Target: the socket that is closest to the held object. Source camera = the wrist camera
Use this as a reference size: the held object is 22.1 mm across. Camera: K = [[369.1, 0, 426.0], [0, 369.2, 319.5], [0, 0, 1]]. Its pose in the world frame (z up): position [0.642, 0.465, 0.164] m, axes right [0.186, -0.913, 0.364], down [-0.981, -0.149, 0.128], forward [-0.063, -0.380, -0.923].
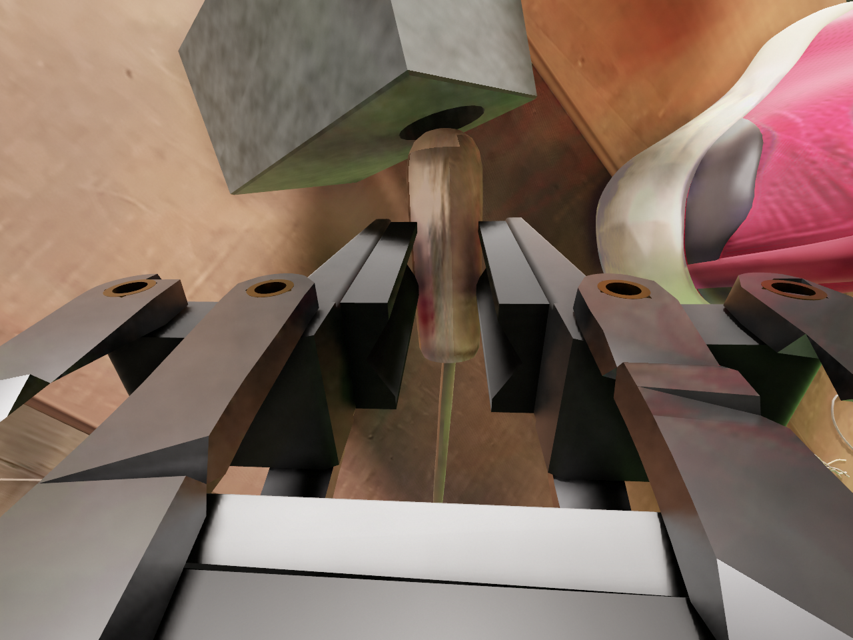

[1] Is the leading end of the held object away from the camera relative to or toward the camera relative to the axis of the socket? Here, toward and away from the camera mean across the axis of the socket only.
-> Away
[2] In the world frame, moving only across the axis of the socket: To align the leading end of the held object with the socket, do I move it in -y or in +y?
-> +y
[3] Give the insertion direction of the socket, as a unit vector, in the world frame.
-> [0.89, 0.46, 0.00]
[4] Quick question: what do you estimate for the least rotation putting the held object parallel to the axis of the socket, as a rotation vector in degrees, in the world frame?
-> [-2, 5, 11]
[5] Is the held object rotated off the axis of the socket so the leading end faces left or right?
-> Right
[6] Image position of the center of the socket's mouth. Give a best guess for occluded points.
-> [441, 124]
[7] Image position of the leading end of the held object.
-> [443, 130]
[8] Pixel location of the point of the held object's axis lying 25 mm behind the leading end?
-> [445, 221]
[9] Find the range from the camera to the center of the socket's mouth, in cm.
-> 11.6 cm
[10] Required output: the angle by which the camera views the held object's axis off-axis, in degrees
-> 78
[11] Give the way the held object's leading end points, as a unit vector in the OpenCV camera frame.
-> [-0.04, -0.97, -0.25]
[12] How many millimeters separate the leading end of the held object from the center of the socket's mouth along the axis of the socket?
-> 1.0 mm
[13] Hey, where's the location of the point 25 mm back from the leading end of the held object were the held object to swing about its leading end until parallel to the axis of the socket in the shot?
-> [462, 218]
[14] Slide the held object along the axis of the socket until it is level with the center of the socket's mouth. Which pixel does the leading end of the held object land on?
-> [442, 127]
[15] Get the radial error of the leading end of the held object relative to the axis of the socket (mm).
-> 3.2
